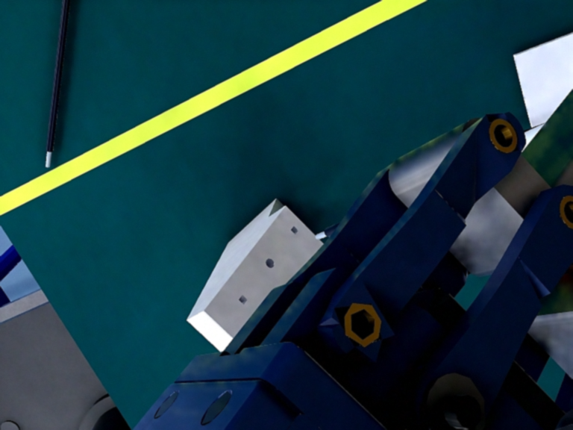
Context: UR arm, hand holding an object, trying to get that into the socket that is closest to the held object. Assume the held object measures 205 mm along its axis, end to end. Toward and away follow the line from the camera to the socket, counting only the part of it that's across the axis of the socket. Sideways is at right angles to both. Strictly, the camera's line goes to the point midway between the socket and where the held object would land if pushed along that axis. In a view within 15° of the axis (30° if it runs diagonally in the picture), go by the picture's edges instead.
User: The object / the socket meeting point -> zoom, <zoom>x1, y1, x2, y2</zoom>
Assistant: <zoom>250, 190, 350, 290</zoom>
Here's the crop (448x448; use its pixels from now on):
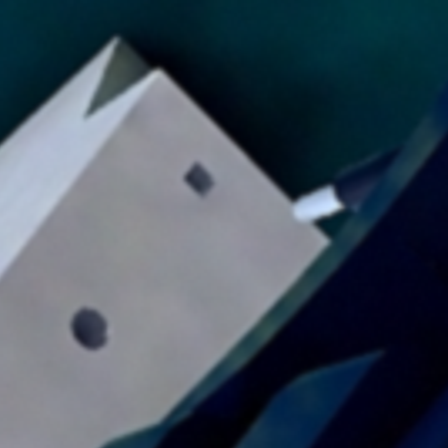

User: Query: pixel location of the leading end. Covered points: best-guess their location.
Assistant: x=303, y=210

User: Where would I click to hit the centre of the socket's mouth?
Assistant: x=90, y=328

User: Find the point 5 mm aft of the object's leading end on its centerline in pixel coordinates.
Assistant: x=326, y=200

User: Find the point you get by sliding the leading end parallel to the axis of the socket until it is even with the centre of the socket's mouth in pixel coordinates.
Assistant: x=122, y=315

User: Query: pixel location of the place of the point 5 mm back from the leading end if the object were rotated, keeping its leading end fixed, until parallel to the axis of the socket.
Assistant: x=331, y=194

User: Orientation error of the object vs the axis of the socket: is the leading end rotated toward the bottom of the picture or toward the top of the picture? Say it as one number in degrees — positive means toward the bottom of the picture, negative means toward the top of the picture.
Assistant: -3

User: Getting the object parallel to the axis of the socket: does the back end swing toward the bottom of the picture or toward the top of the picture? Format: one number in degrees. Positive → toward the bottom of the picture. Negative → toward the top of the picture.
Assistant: -3

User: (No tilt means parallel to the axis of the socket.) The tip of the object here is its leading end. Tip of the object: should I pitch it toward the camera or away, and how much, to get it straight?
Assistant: Toward, 10°

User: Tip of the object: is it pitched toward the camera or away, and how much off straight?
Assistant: Away, 10°

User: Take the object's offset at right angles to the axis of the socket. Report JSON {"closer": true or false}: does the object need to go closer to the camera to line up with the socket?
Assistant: {"closer": true}

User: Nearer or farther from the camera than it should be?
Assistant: farther
